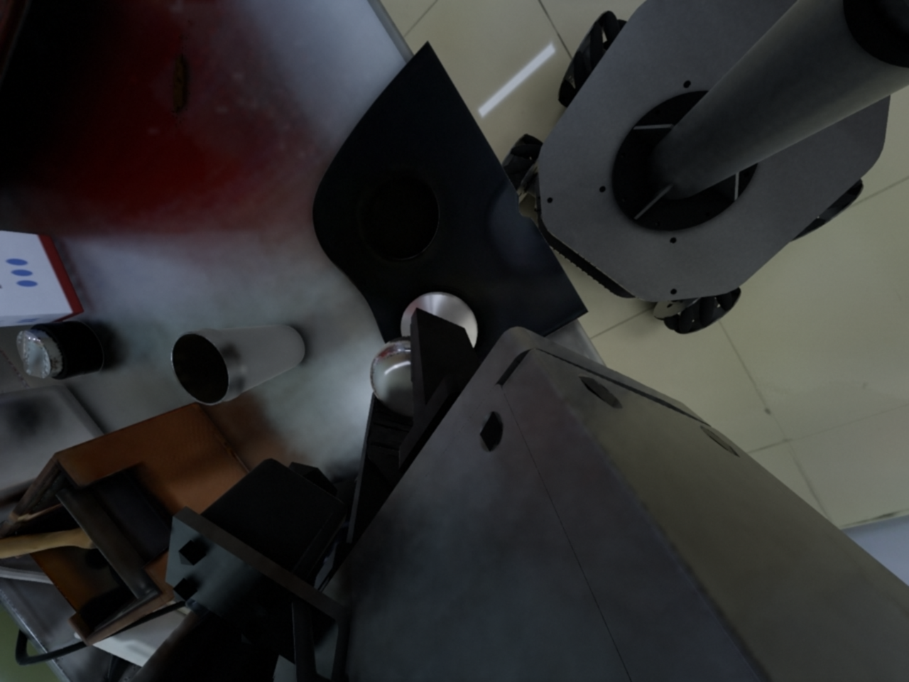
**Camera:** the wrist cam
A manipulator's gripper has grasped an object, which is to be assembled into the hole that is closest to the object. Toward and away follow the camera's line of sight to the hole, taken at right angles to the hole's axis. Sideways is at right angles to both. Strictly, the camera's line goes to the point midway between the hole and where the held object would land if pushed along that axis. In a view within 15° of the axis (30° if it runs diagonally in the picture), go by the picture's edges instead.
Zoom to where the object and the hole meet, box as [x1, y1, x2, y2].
[330, 250, 520, 440]
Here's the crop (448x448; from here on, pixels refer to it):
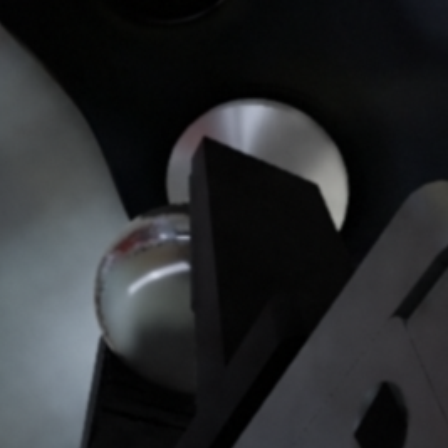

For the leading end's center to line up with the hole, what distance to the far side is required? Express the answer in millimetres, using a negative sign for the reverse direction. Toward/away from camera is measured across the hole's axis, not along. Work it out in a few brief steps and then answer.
Leading end at (258, 187), hole at (266, 184)
Gap along the axis ≈ 9.0 mm
Pushed straight in, it lands at (266, 183)
Its miss has a component of 0.8 px to the near side
Scale that way ≈ 2.8 px/mm
Offset = 0.8 / 2.8 = 0.3 mm
Answer: 0.3

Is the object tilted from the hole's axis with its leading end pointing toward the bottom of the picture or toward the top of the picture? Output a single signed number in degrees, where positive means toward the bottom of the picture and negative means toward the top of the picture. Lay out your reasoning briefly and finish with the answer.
Leading end at (258, 187)
50 mm back along its center line: (220, 253)
If it were straight, that would be at (199, 220)
The difference has a component of 38.4 px toward the bottom of the picture
At about 4.0 px/mm, that's 38.4 / 4.0 = 9.6 mm
Its tail end leans asin(9.6 / 50) = 11° that way, so its leading end points toward the top of the picture
Answer: -11
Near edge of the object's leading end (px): (334, 143)
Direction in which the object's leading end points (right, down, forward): [0.14, -0.37, 0.92]
